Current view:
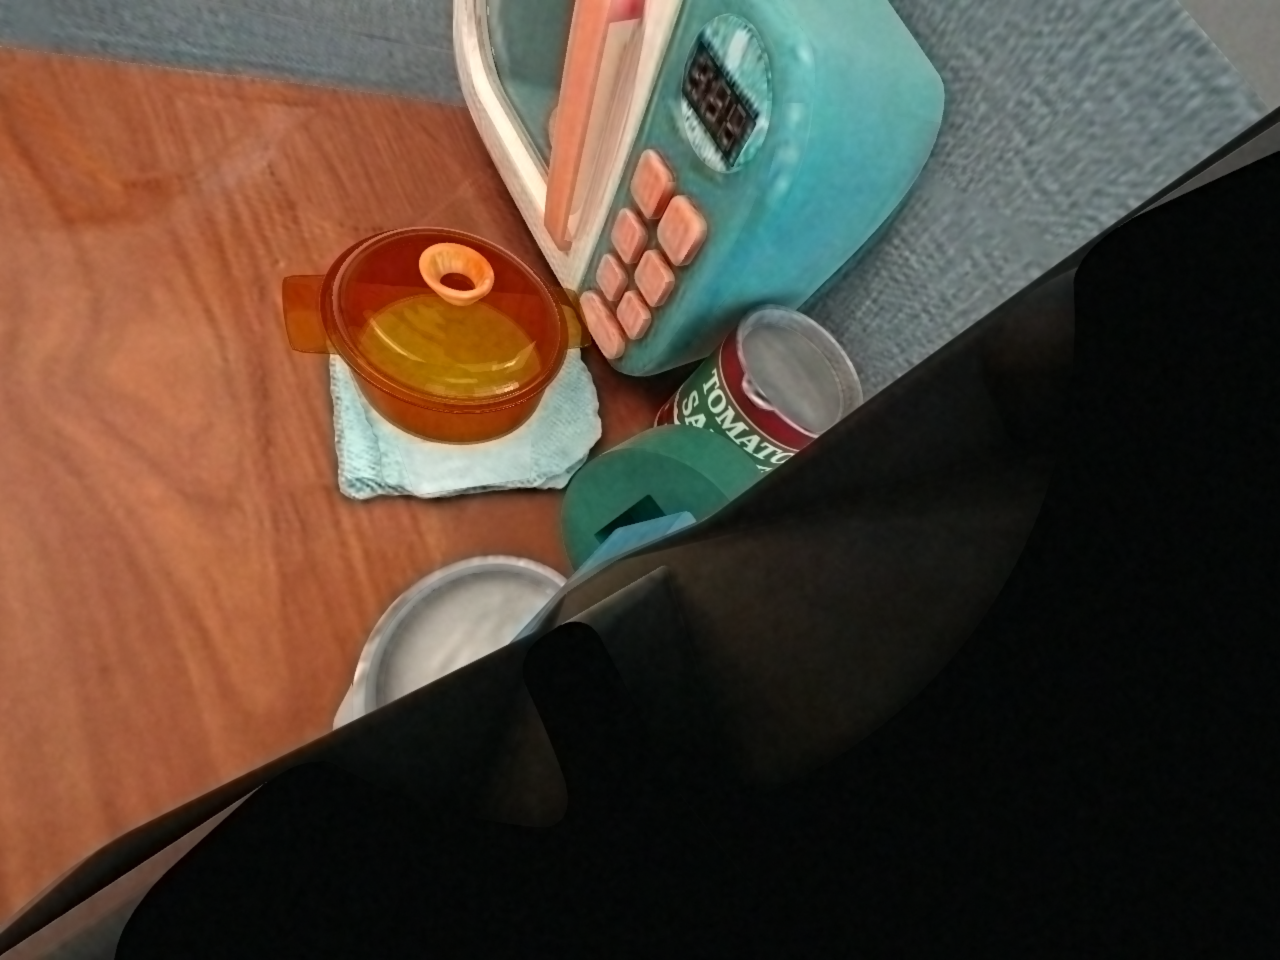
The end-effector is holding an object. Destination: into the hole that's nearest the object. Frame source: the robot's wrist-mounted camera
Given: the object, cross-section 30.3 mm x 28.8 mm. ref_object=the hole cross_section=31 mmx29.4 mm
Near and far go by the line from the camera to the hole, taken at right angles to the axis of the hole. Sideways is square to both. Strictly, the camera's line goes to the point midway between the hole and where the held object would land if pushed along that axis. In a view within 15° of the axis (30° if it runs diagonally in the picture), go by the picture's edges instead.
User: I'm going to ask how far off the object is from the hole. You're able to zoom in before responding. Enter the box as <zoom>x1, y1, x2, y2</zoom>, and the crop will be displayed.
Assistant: <zoom>410, 360, 830, 780</zoom>
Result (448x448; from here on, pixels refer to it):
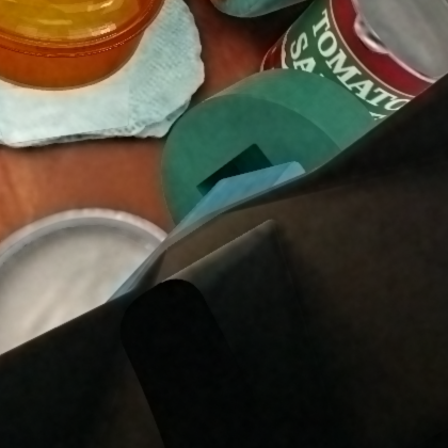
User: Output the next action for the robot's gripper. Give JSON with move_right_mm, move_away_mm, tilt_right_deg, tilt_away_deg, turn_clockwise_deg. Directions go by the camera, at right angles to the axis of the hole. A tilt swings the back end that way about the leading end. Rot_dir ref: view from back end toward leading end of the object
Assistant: {"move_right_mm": -9.6, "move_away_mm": 21.5, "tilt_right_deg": -1, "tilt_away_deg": -20, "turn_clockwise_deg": -10}
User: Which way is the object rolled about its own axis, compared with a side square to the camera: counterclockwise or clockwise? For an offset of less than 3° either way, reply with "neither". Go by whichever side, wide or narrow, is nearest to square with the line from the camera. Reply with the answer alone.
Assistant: clockwise
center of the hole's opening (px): (254, 205)
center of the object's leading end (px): (291, 215)
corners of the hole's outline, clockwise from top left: (195, 186), (254, 142), (320, 226), (253, 261)
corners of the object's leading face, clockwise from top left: (222, 176), (297, 157), (371, 261), (286, 260)
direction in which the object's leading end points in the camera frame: [0.57, -0.57, 0.60]
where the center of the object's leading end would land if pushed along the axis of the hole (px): (316, 179)
